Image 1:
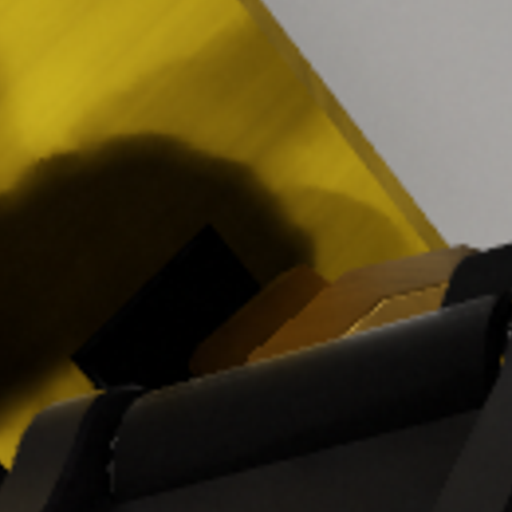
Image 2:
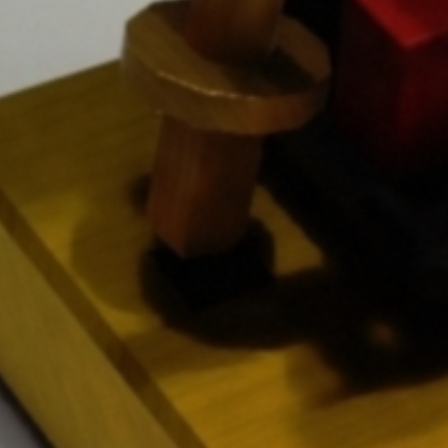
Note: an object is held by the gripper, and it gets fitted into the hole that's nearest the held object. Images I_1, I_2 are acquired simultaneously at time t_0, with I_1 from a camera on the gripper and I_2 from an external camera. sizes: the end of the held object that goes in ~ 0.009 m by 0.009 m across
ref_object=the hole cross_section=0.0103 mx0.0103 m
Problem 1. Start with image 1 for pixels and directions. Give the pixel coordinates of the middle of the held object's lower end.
(270, 353)

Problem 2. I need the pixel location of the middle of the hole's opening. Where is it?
(200, 361)

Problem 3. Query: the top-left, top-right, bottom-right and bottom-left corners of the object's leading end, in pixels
(179, 350), (283, 260), (358, 355), (257, 445)

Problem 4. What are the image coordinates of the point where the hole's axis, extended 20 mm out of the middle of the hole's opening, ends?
(358, 392)

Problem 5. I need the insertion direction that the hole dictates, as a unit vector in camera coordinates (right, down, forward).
[-0.50, -0.06, 0.86]

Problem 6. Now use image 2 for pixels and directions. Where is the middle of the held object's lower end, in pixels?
(191, 241)

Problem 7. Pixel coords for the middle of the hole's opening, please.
(211, 266)

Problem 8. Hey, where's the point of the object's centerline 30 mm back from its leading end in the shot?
(233, 22)

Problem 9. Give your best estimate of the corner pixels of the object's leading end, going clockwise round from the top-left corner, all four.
(146, 229), (202, 219), (237, 252), (181, 263)

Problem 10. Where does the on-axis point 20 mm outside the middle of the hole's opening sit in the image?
(220, 141)

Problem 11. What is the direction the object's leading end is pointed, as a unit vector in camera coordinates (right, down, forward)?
[-0.18, 0.83, 0.52]

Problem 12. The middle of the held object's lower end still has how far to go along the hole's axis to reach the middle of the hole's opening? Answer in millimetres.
4 mm

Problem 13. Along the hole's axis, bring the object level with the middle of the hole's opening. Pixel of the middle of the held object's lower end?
(190, 267)

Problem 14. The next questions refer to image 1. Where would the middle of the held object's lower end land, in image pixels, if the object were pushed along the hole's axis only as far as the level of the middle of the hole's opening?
(238, 347)

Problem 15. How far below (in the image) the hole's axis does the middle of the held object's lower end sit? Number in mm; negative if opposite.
-1

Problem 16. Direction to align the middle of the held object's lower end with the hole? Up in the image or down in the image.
down

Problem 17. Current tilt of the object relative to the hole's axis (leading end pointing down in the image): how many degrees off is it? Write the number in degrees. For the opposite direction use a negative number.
-12.6

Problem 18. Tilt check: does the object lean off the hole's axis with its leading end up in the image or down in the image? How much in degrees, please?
up, 12.6 deg

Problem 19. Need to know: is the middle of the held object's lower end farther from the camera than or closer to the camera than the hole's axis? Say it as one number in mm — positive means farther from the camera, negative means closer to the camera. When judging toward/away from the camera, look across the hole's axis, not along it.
2

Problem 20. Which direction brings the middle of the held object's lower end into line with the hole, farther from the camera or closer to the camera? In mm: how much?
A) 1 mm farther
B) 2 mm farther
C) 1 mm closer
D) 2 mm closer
D

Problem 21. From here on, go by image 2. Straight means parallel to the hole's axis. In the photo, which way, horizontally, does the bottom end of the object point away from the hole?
Left

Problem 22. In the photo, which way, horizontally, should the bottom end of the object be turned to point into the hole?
Right
